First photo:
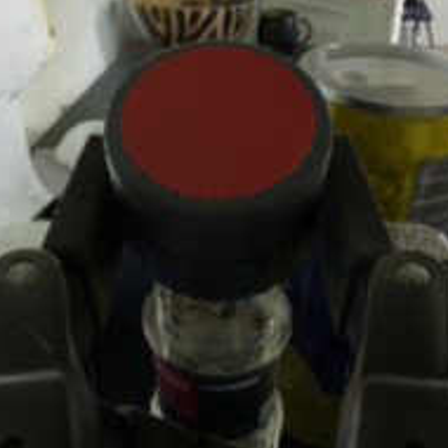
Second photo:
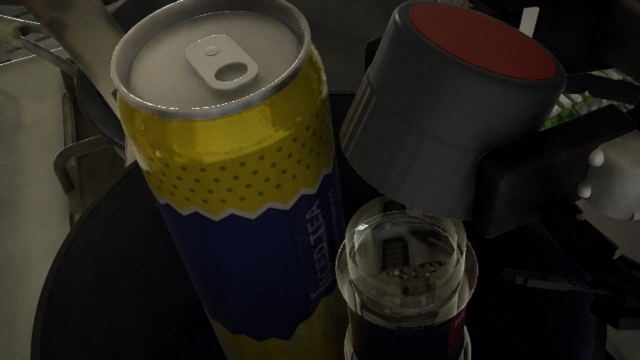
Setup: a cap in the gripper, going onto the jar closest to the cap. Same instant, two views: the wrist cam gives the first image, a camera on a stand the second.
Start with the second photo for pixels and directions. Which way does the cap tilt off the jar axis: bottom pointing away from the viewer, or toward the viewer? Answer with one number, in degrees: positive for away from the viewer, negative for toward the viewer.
-14
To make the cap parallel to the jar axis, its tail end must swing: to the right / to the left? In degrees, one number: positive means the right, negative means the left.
-22
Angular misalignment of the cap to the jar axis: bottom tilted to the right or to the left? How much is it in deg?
Left, 22°
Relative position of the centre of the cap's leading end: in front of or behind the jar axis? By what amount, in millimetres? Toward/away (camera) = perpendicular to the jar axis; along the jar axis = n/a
Behind, 3.2 mm
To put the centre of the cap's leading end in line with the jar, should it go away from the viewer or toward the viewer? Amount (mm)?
Toward, 3.2 mm
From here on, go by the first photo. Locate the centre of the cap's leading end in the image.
[219, 210]
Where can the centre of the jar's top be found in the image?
[218, 279]
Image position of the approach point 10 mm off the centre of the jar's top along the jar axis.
[218, 250]
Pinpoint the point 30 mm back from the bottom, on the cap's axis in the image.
[217, 127]
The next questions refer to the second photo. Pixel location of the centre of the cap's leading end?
[423, 161]
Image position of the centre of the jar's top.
[405, 236]
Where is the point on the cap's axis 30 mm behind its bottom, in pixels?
[475, 54]
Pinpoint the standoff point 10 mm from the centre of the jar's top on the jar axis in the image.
[404, 213]
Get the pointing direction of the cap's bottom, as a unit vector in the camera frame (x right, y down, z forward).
[-0.29, 0.78, 0.56]
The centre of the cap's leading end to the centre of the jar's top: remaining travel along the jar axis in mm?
26.4 mm
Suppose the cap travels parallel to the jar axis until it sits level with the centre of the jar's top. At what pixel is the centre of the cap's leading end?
[422, 227]
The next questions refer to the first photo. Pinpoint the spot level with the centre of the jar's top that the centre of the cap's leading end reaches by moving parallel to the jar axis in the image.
[218, 294]
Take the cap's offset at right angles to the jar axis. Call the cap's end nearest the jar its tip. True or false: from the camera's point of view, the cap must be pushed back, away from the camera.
True
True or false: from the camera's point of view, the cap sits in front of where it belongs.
True
